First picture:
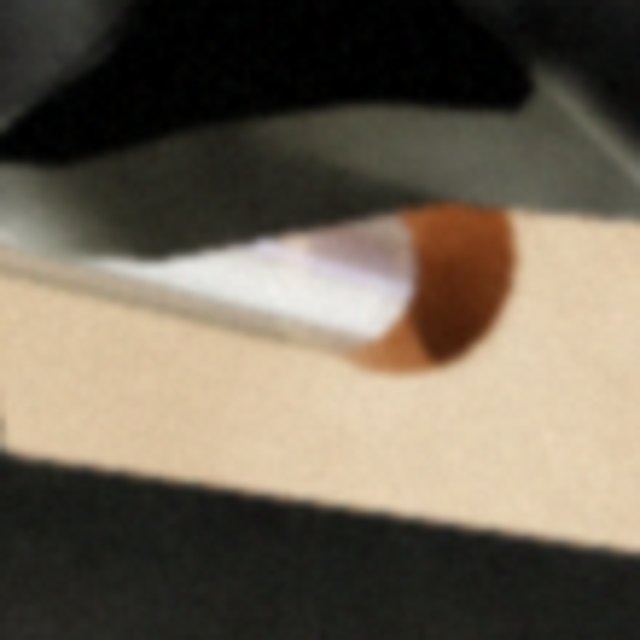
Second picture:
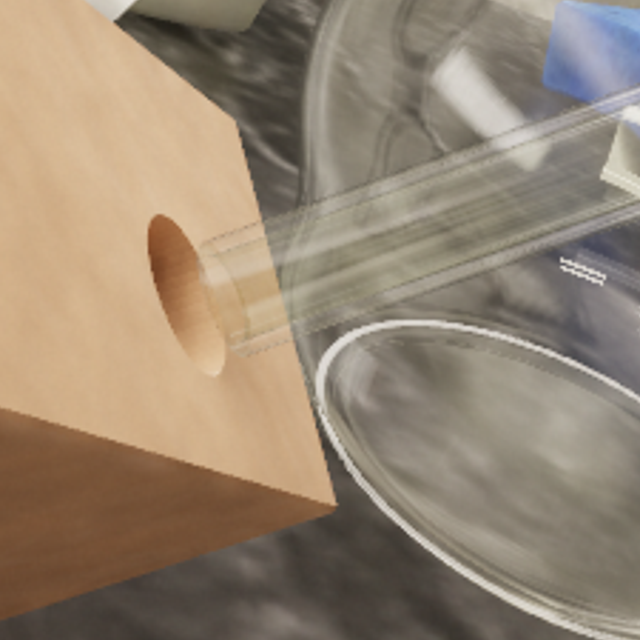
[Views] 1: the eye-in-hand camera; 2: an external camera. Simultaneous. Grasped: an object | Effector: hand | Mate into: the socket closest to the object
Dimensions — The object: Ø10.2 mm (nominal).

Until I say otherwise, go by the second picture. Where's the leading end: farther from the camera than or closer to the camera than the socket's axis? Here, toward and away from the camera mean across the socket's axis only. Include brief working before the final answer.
The second picture: leading end at [222, 299], socket at [187, 294]
The first picture: leading end at [332, 266], socket at [399, 258]
Let g be the gap along the axis, d the offset away from the second picture's camera, and s the offset downward in the second picture
s ≈ 1.4 mm
In the second picture it looks 2.6 mm out along the axis: 0.95 g + 0.32 d = 2.6
In the first picture it looks 1.6 mm across the axis (down is positive): 0.74 d - 0.67 s = 1.6
Solving: g = 1.6 mm, d = 3.4 mm
=> Farther
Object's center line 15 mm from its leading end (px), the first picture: [266, 247]
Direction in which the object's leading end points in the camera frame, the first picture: [0.37, 0.09, 0.93]
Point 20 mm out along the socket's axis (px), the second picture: [411, 213]
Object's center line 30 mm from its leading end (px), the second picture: [559, 180]
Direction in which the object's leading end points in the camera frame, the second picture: [-0.92, 0.30, 0.23]
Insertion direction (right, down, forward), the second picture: [-0.92, 0.31, 0.23]
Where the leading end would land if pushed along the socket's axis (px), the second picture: [205, 306]
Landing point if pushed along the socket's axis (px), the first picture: [339, 268]
